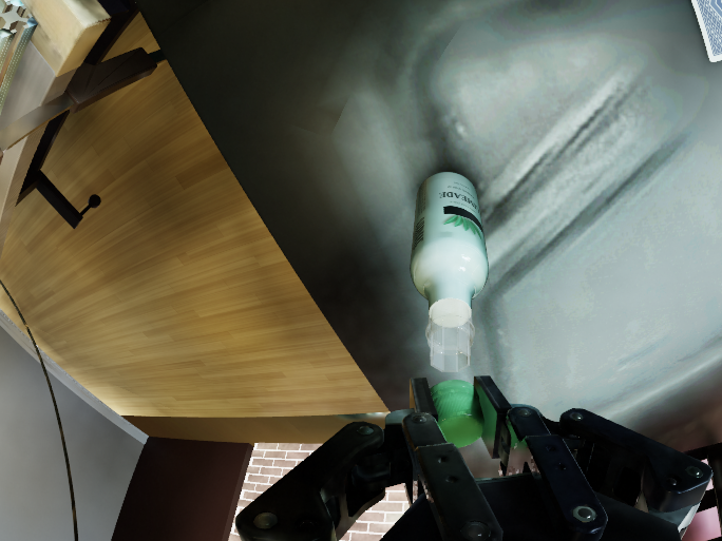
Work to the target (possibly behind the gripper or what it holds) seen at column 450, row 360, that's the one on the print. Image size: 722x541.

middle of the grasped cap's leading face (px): (450, 398)
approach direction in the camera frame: [0.09, -0.76, 0.64]
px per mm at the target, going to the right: 2.1
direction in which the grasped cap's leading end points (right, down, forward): [-0.06, -0.62, 0.78]
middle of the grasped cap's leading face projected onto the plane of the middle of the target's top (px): (450, 360)
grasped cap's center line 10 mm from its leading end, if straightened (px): (449, 418)
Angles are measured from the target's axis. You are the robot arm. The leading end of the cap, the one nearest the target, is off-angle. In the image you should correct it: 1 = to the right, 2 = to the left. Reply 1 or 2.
1
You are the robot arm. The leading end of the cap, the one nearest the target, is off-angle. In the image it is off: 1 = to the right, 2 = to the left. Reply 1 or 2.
2
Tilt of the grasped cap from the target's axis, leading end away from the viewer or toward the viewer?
away
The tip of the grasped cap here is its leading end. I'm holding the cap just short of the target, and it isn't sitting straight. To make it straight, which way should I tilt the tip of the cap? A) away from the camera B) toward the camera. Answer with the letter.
B
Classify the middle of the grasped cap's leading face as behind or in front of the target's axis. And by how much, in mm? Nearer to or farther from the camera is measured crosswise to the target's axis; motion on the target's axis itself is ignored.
0 mm
